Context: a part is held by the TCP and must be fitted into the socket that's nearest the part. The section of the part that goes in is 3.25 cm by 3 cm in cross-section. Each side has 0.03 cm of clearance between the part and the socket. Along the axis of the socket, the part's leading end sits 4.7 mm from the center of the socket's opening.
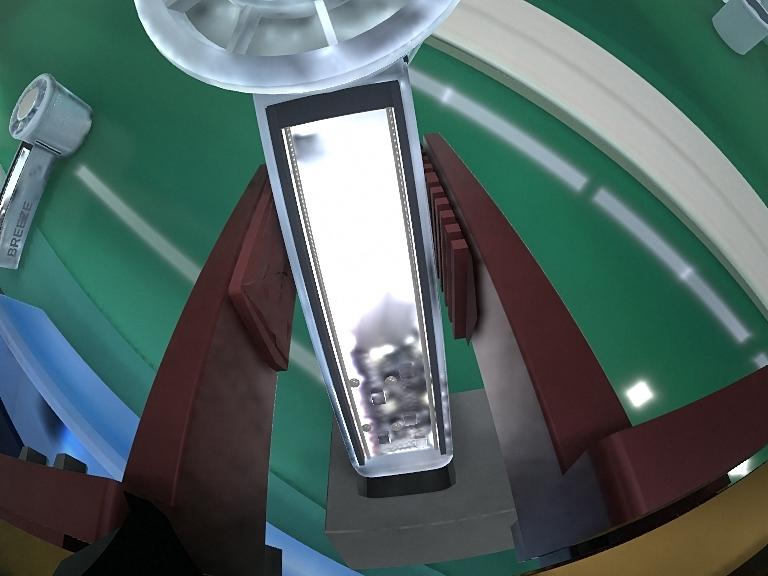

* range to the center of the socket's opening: 12.3 cm
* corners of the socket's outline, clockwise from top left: [357, 419], [442, 409], [458, 488], [356, 499]
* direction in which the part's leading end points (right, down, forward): [0.16, 0.90, 0.39]
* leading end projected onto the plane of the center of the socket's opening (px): [402, 444]
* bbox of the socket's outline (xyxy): [356, 409, 458, 499]
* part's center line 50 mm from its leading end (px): [374, 297]
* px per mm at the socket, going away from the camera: 2.4
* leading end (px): [401, 435]
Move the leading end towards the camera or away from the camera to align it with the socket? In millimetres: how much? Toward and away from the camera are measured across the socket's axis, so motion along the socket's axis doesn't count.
towards, 3.3 mm
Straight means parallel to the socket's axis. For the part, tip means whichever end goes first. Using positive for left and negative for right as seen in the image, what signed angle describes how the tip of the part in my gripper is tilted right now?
-2°
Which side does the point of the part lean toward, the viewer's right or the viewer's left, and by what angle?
The viewer's right, 2°
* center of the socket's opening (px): [403, 451]
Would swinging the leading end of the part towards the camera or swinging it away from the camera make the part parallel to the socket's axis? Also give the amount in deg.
away, 6 degrees
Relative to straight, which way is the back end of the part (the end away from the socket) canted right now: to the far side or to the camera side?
Far side
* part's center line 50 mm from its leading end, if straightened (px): [381, 306]
